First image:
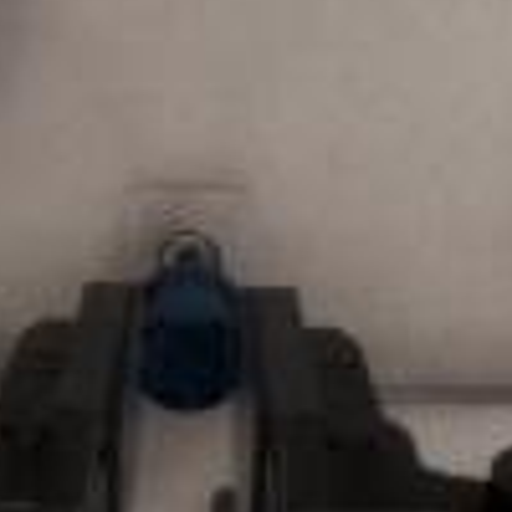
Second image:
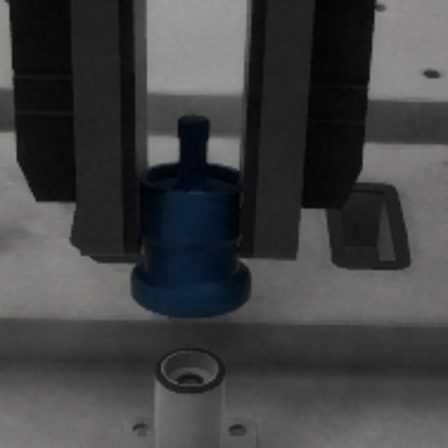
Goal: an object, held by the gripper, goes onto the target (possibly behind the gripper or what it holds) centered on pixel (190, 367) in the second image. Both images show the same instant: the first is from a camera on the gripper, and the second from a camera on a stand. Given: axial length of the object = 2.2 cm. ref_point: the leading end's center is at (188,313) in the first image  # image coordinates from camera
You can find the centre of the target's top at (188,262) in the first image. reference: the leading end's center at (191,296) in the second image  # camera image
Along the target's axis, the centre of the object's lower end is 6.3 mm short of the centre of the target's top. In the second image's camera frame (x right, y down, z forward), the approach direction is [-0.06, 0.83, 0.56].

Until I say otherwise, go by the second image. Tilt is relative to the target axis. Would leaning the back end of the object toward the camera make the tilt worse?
No

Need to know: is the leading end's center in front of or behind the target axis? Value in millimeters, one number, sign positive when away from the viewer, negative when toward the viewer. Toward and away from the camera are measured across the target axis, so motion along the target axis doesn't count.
5.7

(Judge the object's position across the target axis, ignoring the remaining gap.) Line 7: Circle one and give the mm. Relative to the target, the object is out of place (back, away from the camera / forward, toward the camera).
Back, away from the camera, 5.7 mm
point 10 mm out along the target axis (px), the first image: (188,272)
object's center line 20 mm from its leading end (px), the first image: (186,382)
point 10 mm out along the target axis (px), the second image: (191,300)
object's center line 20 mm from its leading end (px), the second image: (193,136)
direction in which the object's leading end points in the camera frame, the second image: [-0.05, 0.94, 0.34]
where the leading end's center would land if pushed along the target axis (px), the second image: (190,338)
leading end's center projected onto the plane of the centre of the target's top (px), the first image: (188,305)
